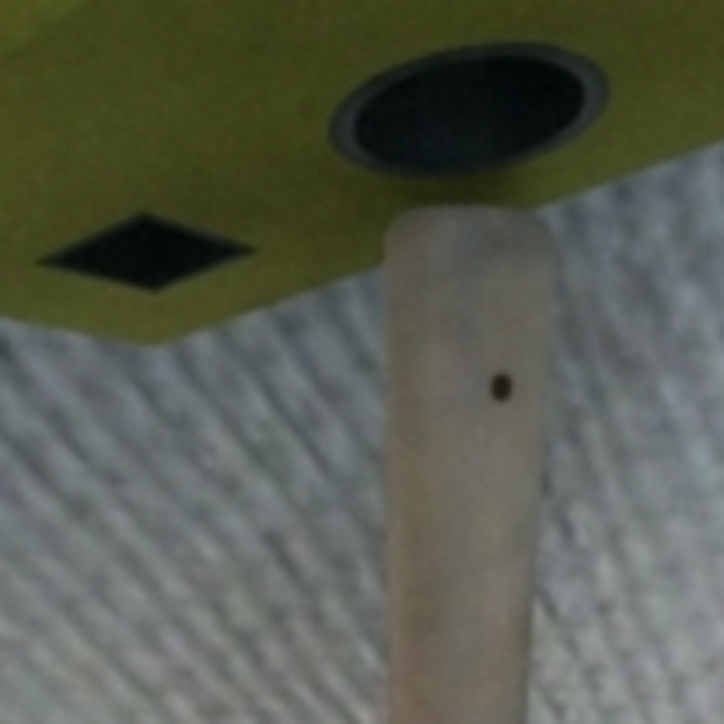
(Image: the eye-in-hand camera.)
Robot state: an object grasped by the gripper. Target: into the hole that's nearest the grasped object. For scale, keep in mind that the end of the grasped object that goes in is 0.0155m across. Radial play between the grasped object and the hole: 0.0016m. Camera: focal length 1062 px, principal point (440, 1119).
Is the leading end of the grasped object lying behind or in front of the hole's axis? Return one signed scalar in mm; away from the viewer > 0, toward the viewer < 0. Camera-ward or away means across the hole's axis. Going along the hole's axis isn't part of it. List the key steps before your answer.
Leading end at (471, 212), hole at (468, 118)
Gap along the axis ≈ 3.3 mm
Pushed straight in, it lands at (467, 165)
Its miss has a component of 46.6 px away from the viewer
Scale that way ≈ 5.1 px/mm
Offset = 46.6 / 5.1 = 9.1 mm
=> +9.1

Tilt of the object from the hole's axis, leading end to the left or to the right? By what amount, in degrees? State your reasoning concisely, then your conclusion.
Leading end at (471, 212)
30 mm back along its center line: (461, 585)
If it were straight, that would be at (498, 585)
The difference has a component of 37.9 px to the left
At about 9.76 px/mm, that's 37.9 / 9.76 = 3.9 mm
Its rear end leans asin(3.9 / 30) = 7° that way, so its leading end points to the right
=> right, 7 deg

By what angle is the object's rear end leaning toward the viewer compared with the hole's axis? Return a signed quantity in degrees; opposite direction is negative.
-9

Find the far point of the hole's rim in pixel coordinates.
(472, 166)

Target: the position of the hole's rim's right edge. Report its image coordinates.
(587, 99)
